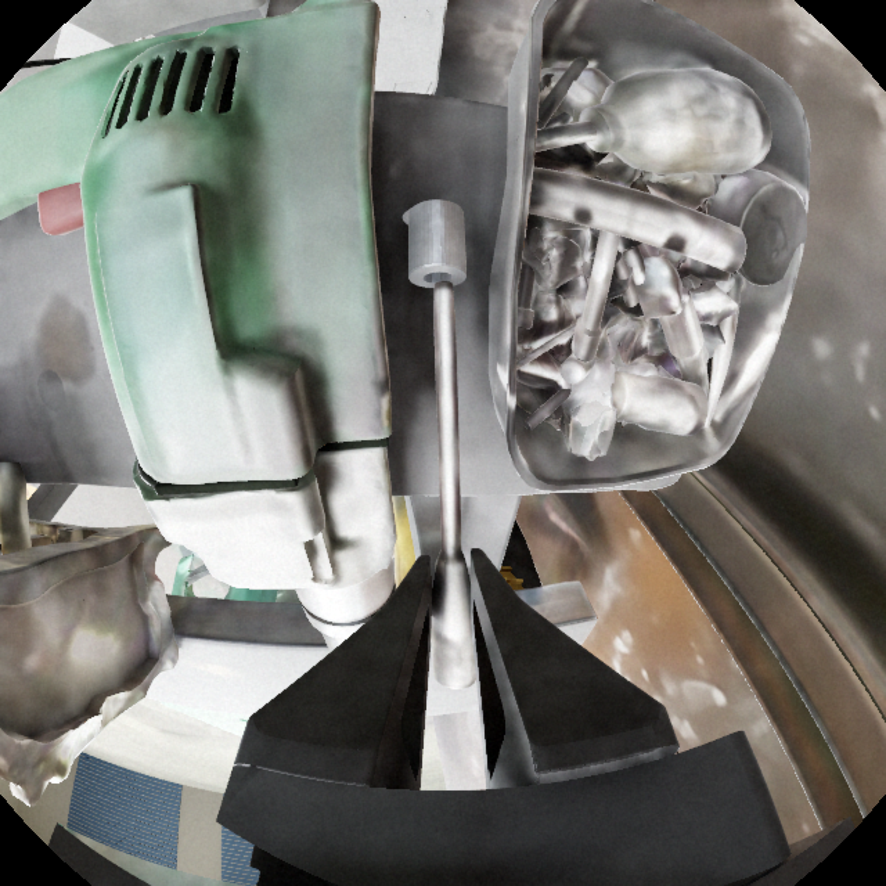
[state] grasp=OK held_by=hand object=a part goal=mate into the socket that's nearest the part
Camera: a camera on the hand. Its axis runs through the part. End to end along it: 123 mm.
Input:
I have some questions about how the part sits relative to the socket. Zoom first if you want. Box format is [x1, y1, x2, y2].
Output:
[360, 240, 500, 380]
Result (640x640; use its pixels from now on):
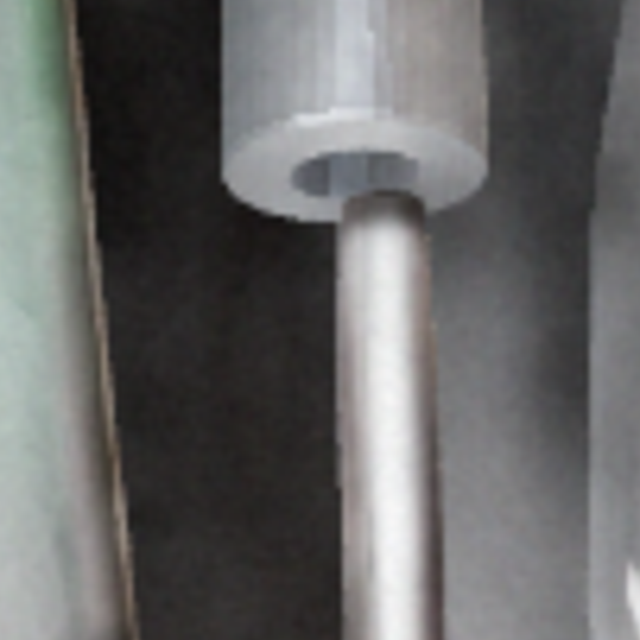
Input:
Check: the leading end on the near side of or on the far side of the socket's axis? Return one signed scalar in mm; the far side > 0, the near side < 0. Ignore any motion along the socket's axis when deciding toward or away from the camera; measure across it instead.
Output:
+1.8
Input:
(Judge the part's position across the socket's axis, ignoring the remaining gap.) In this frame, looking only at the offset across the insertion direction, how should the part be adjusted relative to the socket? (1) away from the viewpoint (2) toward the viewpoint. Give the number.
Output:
2
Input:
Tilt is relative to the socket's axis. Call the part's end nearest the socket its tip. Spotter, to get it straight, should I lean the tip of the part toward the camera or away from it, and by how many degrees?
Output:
Away from the camera, 7.6°
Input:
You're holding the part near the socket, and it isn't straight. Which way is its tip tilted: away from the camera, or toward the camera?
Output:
toward
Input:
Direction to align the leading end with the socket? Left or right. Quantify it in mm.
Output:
left, 1.5 mm
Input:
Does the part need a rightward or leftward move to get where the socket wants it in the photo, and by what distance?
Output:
Leftward, 1.5 mm
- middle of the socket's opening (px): (355, 174)
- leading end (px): (382, 196)
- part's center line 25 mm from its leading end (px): (393, 619)
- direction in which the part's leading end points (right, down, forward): [-0.03, -0.99, -0.15]
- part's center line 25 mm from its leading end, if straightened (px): (392, 613)
